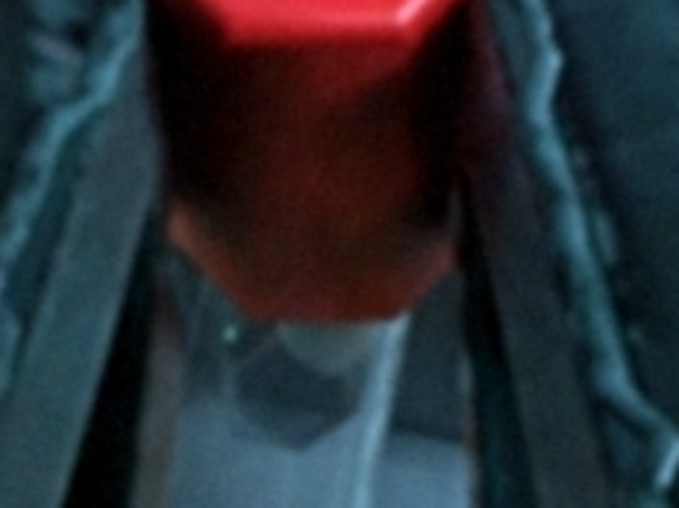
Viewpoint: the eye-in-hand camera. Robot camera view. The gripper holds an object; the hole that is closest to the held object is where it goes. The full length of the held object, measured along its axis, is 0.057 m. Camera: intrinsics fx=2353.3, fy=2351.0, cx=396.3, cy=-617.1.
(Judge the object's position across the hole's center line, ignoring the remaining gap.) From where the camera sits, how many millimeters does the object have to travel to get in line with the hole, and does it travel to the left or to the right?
2.5 mm, to the left
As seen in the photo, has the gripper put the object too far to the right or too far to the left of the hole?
It has put it too far to the right.
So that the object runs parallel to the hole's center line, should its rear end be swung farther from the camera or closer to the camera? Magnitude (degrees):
closer, 2 degrees
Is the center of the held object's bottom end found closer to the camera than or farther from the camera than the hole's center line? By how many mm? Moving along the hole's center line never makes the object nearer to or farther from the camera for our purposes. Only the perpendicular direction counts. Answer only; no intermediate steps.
closer, 0.5 mm
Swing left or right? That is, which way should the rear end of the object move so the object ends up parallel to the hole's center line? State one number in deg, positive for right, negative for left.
-1
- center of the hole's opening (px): (286, 358)
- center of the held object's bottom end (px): (331, 350)
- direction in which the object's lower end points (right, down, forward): [-0.01, 0.64, 0.77]
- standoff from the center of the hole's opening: 2.1 mm
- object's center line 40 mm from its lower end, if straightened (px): (316, 69)
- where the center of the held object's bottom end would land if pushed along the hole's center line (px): (332, 361)
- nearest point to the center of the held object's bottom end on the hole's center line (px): (285, 346)
